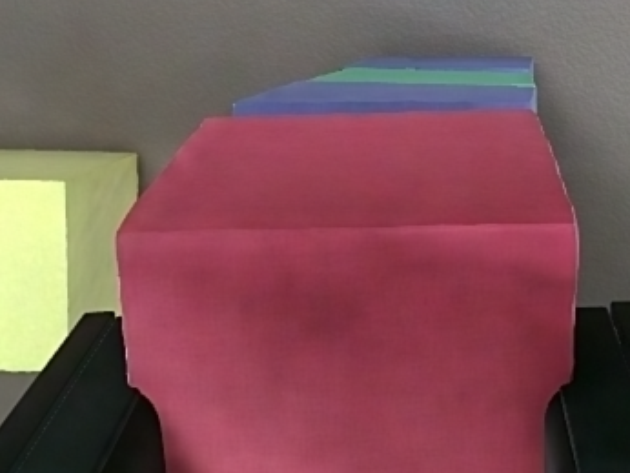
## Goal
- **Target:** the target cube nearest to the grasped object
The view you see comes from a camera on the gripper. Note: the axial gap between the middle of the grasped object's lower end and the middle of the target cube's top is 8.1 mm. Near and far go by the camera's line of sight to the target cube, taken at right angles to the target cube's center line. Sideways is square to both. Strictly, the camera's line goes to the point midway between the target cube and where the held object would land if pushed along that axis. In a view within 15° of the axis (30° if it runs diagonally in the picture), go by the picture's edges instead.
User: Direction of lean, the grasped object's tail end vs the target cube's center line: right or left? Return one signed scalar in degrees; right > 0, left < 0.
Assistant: 10

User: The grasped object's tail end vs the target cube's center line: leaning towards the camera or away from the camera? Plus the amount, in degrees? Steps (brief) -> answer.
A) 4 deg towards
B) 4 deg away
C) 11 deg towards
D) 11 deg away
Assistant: Leading end at [374, 265]
50 mm back along its center line: [358, 408]
If it were straight, that would be at [318, 356]
The difference has a component of 25.3 px away from the camera
At about 6.98 px/mm, that's 25.3 / 6.98 = 3.6 mm
Its tail end leans asin(3.6 / 50) = 4° that way, so its leading end points towards the camera
Answer: B

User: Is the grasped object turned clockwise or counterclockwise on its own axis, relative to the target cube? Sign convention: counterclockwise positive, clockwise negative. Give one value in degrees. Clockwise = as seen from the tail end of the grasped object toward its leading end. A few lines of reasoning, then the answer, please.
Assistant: Across its leading end, its midline runs from [211, 271] to [535, 260]
Matched to the target cube, that would run from [211, 268] to [535, 263]
So it's rolled about 1° counterclockwise
Answer: 1

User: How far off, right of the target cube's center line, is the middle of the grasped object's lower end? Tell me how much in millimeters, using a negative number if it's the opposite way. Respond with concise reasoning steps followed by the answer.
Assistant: Leading end at [374, 265], target cube at [379, 254]
Gap along the axis ≈ 8.1 mm
Pushed straight on, it lands at [380, 255]
Its miss has a component of 1.4 px right
Scale that way ≈ 5.16 px/mm
Offset = 1.4 / 5.16 = 0.3 mm
Answer: 0.3

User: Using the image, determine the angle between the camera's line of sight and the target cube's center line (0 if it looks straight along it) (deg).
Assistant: 16

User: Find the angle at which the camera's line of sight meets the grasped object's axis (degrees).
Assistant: 23
